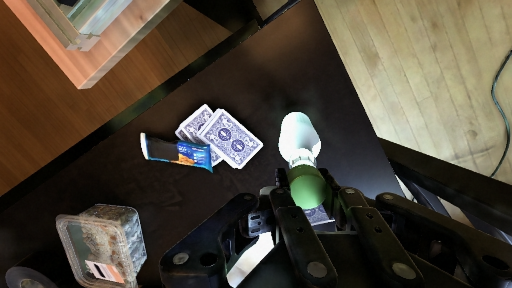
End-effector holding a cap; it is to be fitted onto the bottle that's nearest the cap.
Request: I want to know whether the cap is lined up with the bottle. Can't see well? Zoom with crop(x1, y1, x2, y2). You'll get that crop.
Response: crop(260, 130, 360, 230)
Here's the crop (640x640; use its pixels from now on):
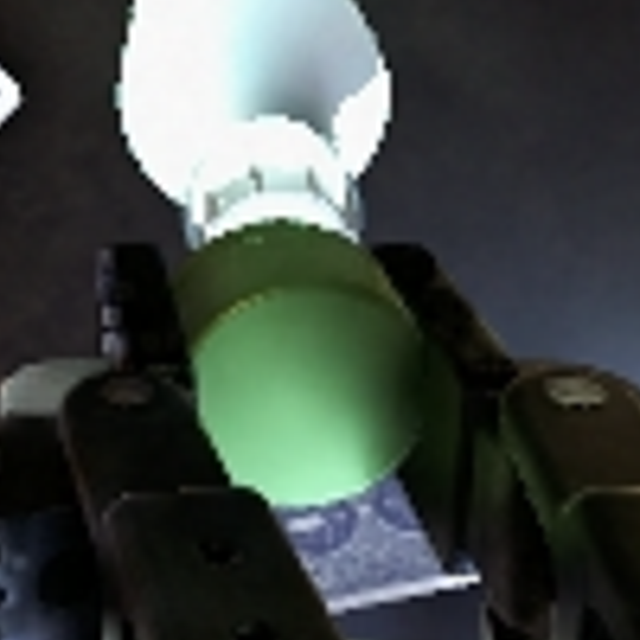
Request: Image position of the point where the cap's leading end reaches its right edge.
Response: (396, 307)
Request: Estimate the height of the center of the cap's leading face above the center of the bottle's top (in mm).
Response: 31.6 mm
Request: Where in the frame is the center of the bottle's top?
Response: (278, 260)
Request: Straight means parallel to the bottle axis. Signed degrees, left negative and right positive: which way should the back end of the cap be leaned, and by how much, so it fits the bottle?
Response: -7°
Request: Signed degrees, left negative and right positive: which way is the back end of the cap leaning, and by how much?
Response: +7°
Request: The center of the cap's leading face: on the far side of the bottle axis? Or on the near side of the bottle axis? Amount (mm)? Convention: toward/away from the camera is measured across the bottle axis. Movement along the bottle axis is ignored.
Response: Near side, 7.5 mm
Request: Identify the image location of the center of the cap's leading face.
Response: (275, 328)
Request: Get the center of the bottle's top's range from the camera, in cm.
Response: 19.3 cm
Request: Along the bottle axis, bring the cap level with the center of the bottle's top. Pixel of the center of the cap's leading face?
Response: (259, 213)
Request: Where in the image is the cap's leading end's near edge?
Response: (258, 219)
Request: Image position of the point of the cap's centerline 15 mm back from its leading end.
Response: (302, 394)
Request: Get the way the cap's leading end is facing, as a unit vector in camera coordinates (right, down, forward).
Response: [0.03, -0.29, 0.96]
